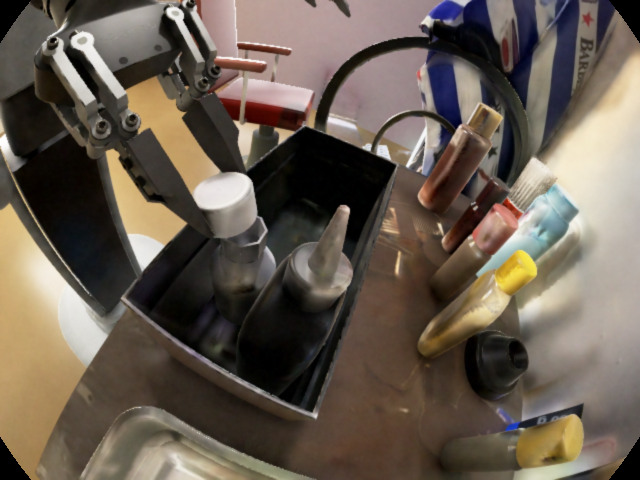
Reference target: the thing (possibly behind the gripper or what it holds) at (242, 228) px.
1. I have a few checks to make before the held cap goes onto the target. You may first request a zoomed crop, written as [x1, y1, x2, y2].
[140, 140, 270, 270]
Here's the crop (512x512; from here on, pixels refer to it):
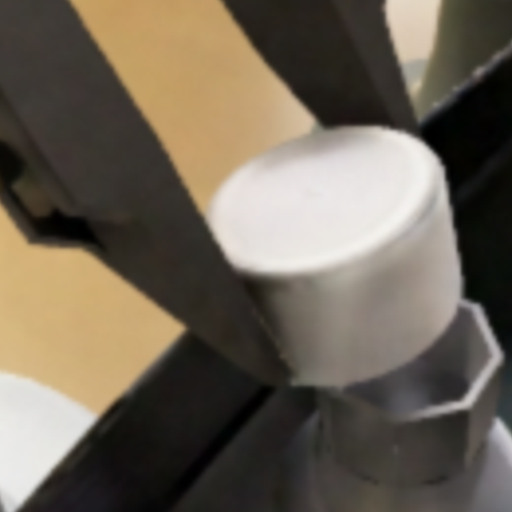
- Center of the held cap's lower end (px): [348, 303]
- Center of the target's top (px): [405, 347]
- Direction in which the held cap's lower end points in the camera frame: [0.00, 0.66, 0.75]
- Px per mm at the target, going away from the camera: 5.3
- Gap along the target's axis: 6.3 mm
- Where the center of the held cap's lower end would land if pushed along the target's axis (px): [349, 334]
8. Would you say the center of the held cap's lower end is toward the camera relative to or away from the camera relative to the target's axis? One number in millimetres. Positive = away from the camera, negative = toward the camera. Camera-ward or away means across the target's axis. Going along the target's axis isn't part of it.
2.7
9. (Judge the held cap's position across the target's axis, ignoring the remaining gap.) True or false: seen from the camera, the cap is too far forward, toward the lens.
False
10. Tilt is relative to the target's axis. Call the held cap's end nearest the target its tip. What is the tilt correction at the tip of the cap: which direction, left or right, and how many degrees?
Left, 13°
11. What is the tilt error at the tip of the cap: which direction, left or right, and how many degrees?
Right, 13°
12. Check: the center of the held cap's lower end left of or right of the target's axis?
Left
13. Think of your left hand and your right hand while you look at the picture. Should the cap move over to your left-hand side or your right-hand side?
It should move over to the right-hand side.
